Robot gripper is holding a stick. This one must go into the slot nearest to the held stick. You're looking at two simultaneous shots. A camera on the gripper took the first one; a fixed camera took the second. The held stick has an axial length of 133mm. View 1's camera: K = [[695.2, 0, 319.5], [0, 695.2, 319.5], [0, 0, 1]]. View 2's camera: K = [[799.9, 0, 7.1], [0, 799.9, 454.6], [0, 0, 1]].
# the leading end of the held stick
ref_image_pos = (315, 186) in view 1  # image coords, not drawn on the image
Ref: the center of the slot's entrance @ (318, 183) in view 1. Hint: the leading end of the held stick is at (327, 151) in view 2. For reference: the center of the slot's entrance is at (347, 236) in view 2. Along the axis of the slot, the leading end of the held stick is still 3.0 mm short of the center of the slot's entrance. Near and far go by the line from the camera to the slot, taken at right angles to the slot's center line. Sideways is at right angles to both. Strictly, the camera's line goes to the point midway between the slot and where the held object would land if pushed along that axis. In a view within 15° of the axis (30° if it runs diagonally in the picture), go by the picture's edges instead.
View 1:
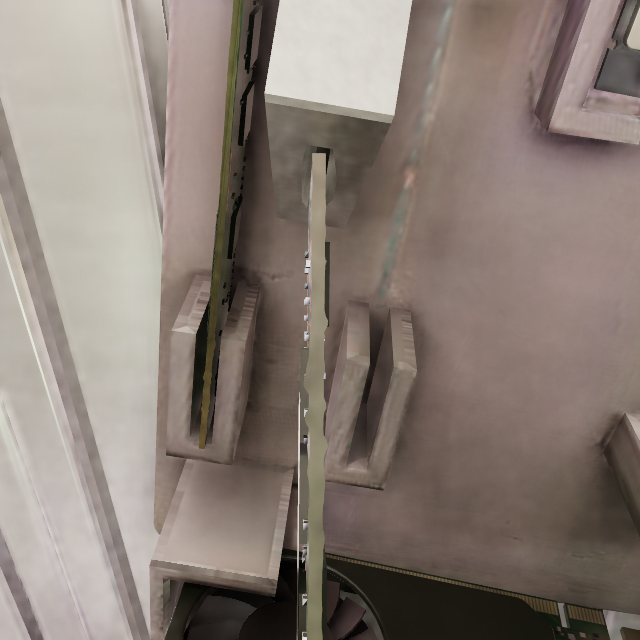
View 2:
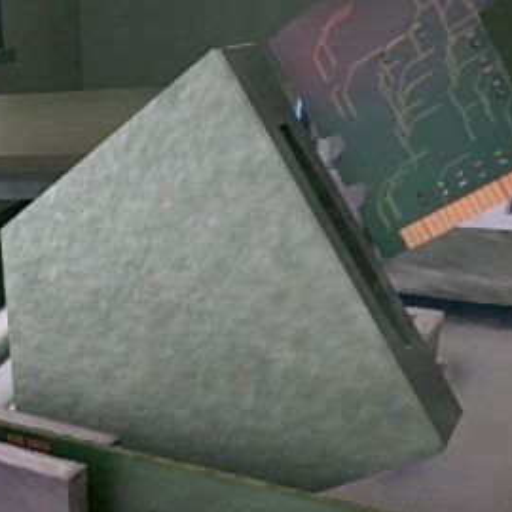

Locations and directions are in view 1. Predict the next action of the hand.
Tilt the stick's tail end 9 degrees left, pivoting on its leading end. Move the stick 10 mm farther from the camera. Then slide it straight in.
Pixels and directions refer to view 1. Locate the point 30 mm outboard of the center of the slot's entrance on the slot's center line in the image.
(282, 409)
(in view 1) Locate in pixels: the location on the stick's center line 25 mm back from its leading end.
(313, 400)
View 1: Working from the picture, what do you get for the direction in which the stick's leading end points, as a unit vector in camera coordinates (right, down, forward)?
[0.01, -1.00, 0.02]
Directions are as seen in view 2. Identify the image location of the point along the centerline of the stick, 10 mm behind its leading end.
(410, 101)
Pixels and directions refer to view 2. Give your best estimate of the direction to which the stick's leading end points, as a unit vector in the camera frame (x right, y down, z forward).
[-0.72, 0.36, 0.60]
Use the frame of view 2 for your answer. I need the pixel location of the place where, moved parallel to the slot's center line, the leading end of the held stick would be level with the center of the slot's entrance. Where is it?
(306, 165)
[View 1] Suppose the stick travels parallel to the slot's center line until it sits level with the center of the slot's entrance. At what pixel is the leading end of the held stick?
(319, 162)
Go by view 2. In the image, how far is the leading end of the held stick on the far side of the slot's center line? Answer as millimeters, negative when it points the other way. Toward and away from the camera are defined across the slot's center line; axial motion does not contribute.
0
